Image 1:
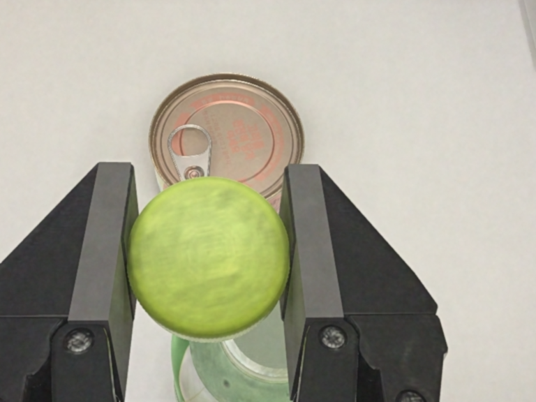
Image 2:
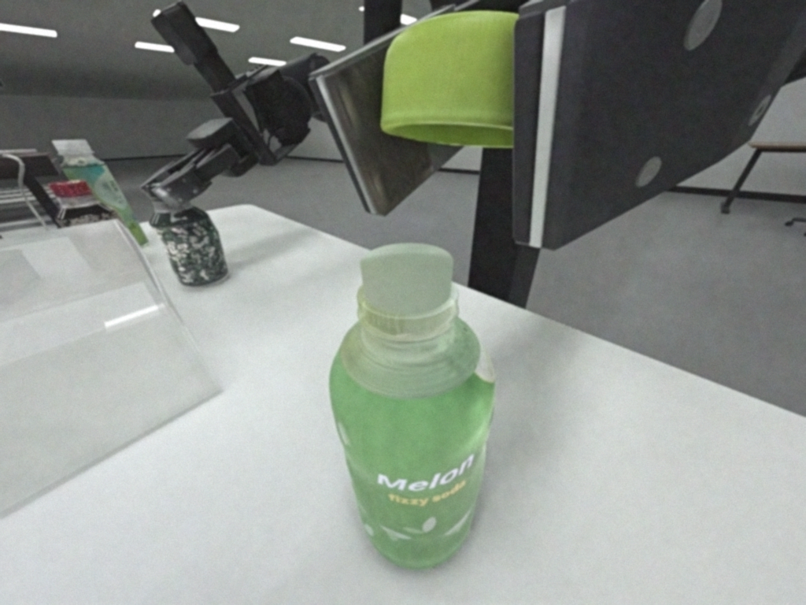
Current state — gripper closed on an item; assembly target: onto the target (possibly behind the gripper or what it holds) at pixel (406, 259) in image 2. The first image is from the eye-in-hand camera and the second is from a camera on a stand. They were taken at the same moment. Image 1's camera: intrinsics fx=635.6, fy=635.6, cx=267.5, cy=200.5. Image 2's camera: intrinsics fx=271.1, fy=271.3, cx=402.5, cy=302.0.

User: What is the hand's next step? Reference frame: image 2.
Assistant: Swing the item's back end 6° left and 7° to the near side, pivoting on its bottom. Move the item 12.3 mm left and 11.6 mm to the far side. Then slide it straight on.
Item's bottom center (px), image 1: (210, 263)
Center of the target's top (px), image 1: (282, 307)
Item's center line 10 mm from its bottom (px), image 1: (209, 254)
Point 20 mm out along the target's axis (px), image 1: (290, 283)
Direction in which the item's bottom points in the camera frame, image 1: [-0.07, 0.25, 0.97]
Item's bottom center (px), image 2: (464, 137)
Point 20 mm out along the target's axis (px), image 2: (404, 182)
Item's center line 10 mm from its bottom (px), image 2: (475, 67)
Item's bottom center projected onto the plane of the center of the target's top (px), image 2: (453, 279)
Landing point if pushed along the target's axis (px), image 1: (212, 301)
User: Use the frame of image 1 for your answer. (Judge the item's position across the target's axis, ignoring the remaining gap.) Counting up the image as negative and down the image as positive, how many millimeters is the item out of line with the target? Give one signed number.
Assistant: -1.1 mm
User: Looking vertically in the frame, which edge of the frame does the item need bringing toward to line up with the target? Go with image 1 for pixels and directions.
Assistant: The bottom edge
